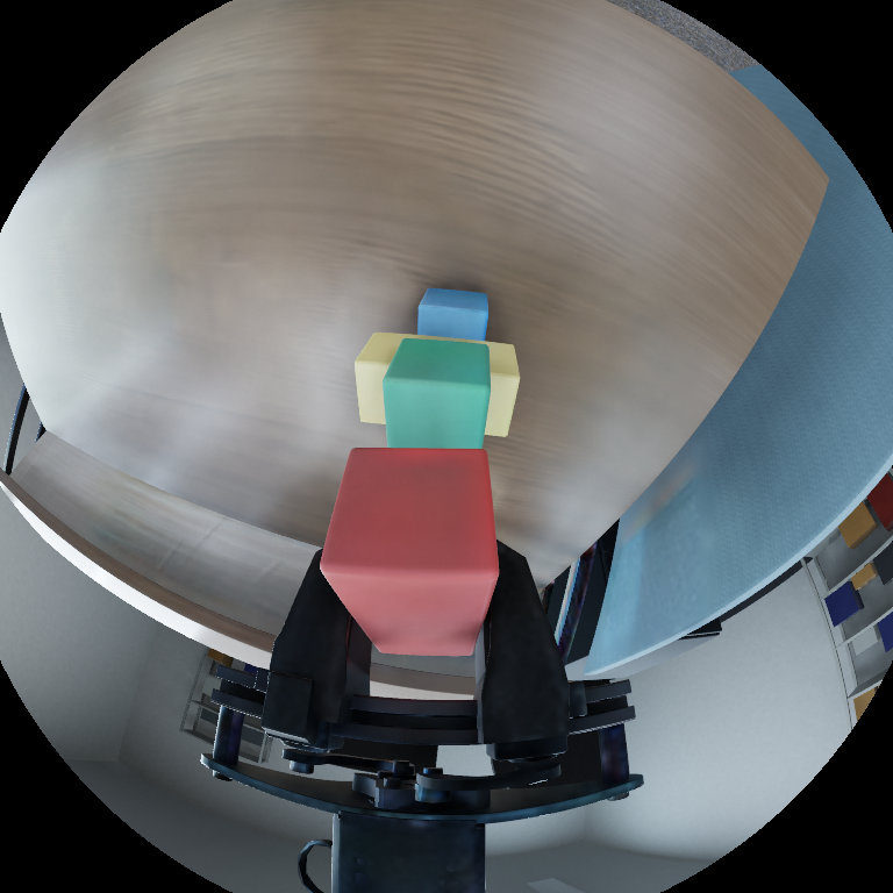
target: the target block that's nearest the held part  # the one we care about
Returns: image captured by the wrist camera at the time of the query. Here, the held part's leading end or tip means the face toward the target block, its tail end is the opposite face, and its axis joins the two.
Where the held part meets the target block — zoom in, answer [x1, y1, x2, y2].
[210, 280, 600, 670]
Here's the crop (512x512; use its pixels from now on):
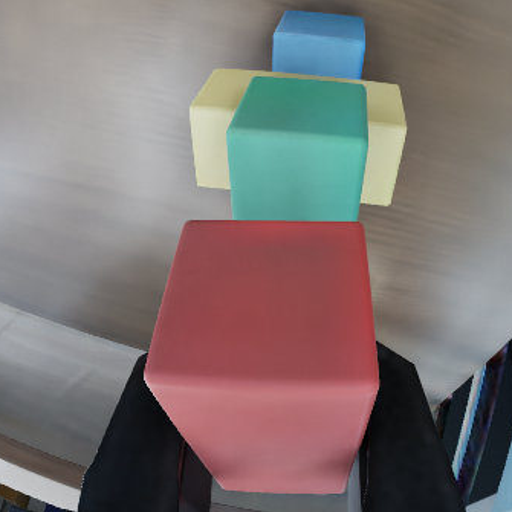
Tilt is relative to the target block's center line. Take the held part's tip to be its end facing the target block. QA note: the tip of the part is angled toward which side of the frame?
Left
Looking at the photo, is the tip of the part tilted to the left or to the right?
To the left.
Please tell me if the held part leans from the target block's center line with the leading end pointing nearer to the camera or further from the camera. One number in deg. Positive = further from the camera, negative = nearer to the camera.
-1
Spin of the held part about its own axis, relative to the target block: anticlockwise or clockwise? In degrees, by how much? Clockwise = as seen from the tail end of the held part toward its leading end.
Anticlockwise, 3°
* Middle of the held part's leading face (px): [281, 324]
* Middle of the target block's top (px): [292, 242]
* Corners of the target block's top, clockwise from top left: [223, 130], [370, 142], [341, 320], [240, 310]
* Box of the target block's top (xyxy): [223, 130, 370, 320]
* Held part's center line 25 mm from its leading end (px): [275, 437]
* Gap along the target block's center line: 24.4 mm
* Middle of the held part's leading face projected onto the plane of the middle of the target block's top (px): [294, 242]
